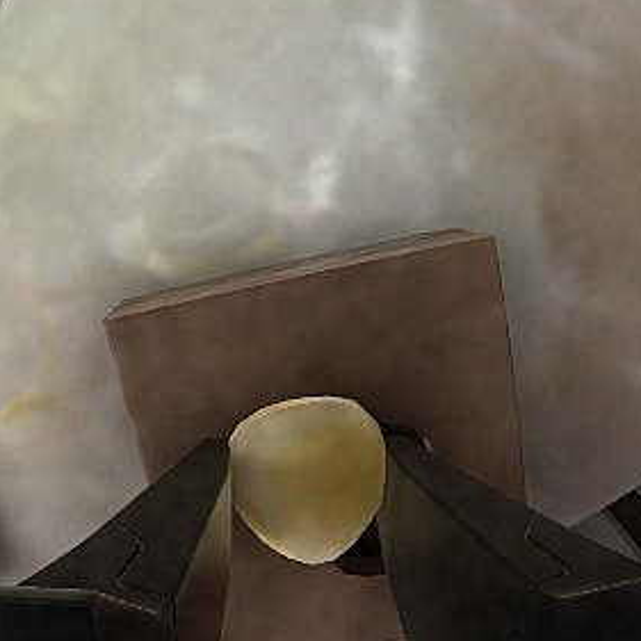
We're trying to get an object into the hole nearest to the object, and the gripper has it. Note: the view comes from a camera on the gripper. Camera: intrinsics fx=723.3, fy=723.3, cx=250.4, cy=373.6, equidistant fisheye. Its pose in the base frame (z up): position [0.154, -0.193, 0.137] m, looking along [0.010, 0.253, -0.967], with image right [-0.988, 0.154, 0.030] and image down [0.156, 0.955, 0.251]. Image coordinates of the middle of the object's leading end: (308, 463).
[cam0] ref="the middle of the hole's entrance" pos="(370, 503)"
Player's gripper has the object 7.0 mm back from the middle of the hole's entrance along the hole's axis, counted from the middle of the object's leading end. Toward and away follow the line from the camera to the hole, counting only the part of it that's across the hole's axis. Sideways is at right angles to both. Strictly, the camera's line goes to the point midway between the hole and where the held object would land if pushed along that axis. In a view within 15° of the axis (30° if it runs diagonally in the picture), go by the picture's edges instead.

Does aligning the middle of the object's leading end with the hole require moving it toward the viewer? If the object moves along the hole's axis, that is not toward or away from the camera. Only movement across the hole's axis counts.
no
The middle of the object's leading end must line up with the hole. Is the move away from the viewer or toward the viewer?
away
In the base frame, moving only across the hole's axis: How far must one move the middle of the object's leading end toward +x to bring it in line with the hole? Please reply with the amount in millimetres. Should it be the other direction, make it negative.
-10.1
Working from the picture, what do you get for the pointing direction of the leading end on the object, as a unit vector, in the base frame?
[-0.03, -0.20, -0.98]
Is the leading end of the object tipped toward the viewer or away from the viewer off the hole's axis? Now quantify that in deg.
11° toward
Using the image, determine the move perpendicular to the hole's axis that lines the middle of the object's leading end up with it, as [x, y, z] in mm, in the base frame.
[-10.1, 12.3, 0.0]
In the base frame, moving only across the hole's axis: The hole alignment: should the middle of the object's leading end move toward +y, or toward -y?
+y
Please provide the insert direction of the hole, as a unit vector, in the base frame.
[0.00, 0.00, -1.00]
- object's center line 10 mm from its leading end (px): (315, 500)
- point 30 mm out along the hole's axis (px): (408, 593)
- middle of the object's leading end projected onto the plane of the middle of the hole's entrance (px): (304, 448)
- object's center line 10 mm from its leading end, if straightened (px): (315, 488)
